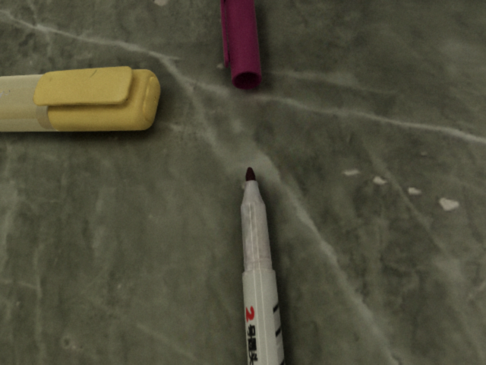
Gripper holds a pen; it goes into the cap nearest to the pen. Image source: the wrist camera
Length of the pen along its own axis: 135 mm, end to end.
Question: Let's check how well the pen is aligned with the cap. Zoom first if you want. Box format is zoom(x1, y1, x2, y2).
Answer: zoom(150, 0, 400, 250)
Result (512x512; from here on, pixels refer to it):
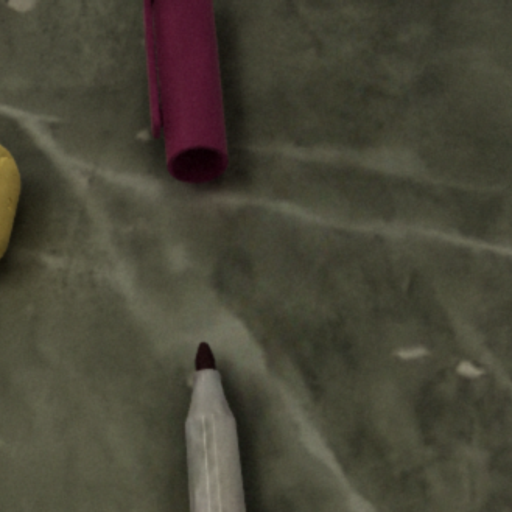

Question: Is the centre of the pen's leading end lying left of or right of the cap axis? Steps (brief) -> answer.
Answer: Leading end at [203, 342], cap at [197, 165]
Gap along the axis ≈ 33.7 mm
Pushed straight in, it lands at [188, 172]
Its miss has a component of 10.3 px left
Scale that way ≈ 5.65 px/mm
Offset = 10.3 / 5.65 = 1.8 mm
=> left

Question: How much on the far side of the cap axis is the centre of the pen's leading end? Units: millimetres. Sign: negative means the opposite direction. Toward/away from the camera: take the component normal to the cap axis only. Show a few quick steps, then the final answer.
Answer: Leading end at [203, 342], cap at [197, 165]
Gap along the axis ≈ 33.7 mm
Pushed straight in, it lands at [188, 172]
Its miss has a component of 5.8 px away from the camera
Scale that way ≈ 3.45 px/mm
Offset = 5.8 / 3.45 = 1.7 mm
=> 1.7
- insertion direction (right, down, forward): [-0.07, -0.91, 0.40]
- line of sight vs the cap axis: 53 degrees
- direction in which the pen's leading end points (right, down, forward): [-0.07, -0.91, 0.40]
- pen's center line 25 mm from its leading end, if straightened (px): [216, 491]
